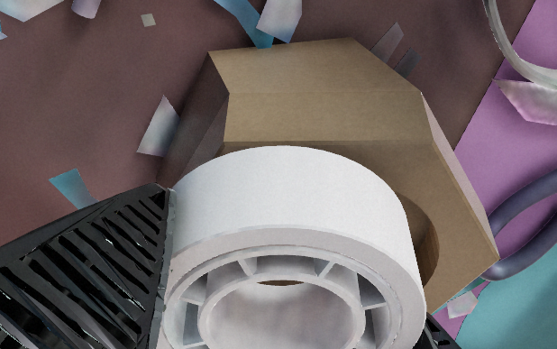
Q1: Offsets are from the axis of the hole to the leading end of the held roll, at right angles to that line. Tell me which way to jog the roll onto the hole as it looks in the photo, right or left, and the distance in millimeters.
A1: Right, 9.6 millimeters
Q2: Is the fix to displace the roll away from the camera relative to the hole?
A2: Yes
